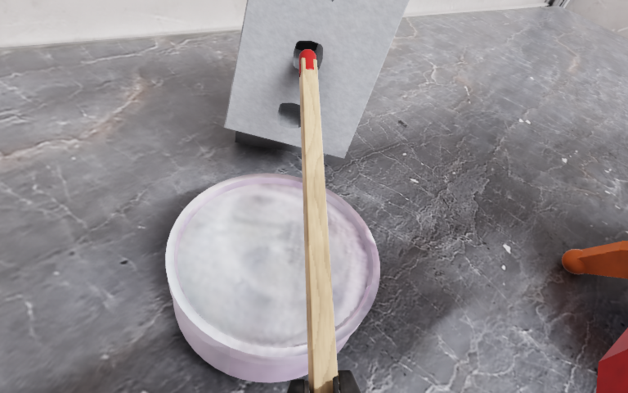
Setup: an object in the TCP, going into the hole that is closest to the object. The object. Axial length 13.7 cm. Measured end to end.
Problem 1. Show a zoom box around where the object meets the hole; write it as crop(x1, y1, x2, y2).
crop(260, 0, 360, 100)
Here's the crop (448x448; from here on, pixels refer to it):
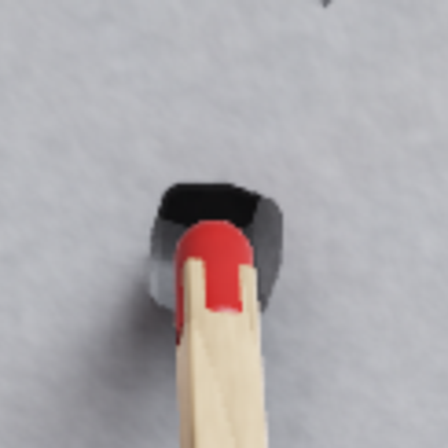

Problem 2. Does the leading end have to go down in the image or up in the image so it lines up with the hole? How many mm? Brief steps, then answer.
Leading end at (212, 235), hole at (215, 253)
Gap along the axis ≈ 1.5 mm
Pushed straight in, it lands at (212, 231)
Its miss has a component of 21.6 px up in the image
Scale that way ≈ 11.17 px/mm
Offset = 21.6 / 11.17 = 1.9 mm
Answer: Down, 1.9 mm

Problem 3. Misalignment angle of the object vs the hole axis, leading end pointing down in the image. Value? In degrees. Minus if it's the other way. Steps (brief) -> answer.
Leading end at (212, 235)
20 mm back along its center line: (219, 392)
If it were straight, that would be at (217, 301)
The difference has a component of 97.3 px down in the image
At about 11.93 px/mm, that's 97.3 / 11.93 = 8.2 mm
Its rear end leans asin(8.2 / 20) = 24° that way, so its leading end points up in the image
Answer: -24
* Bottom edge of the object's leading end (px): (212, 262)
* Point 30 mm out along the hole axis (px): (224, 359)
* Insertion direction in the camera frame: [-0.04, -0.59, 0.81]
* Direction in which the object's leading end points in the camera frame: [-0.04, -0.87, 0.50]
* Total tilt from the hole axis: 24 degrees
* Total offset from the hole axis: 2.0 mm
